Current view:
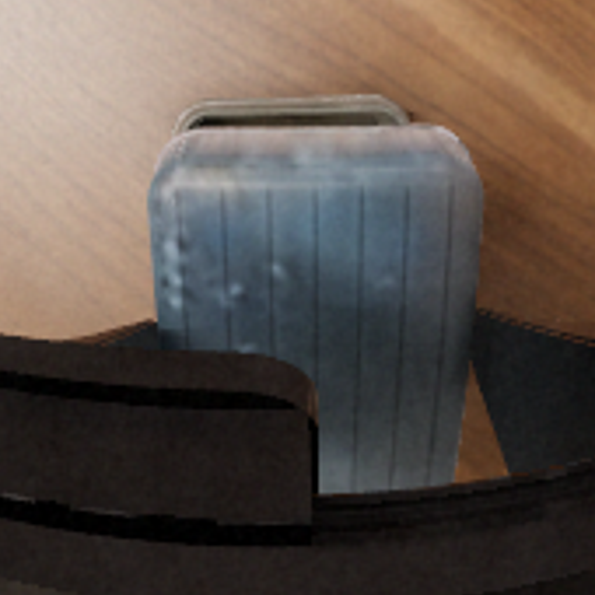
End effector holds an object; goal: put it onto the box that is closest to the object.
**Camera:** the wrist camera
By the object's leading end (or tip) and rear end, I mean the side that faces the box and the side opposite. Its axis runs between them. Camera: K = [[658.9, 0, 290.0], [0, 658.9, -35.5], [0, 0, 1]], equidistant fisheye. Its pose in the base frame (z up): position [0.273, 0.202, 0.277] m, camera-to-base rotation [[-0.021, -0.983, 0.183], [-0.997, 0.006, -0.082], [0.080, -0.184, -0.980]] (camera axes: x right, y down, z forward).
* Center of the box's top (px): (298, 283)
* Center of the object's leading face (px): (314, 339)
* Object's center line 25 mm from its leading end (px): (317, 393)
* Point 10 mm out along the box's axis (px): (301, 292)
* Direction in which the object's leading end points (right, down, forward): [0.01, 0.01, 1.00]

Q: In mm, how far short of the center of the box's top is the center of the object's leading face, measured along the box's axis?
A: Unclear at this size: roughly 29 to 52 mm. A closer look would help.
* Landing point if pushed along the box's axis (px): (300, 295)
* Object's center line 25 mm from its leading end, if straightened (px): (327, 377)

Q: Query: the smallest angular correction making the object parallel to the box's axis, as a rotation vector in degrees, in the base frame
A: [5, 10, 0]

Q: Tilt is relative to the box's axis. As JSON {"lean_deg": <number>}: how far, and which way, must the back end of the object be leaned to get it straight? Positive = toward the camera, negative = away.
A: {"lean_deg": 9}

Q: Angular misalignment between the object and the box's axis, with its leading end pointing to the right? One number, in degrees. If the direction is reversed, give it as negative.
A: +8

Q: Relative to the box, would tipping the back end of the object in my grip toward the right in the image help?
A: Yes

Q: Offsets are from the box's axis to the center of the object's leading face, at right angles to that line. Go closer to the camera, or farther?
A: Closer.

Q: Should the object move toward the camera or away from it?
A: toward

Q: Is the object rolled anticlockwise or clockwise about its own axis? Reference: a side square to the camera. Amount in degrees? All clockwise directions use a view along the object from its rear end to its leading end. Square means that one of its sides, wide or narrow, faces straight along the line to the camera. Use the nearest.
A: Clockwise, 2 degrees

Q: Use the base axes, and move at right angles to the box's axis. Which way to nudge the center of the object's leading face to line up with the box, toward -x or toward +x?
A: +x

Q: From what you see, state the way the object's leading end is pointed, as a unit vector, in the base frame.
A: [0.18, -0.09, -0.98]
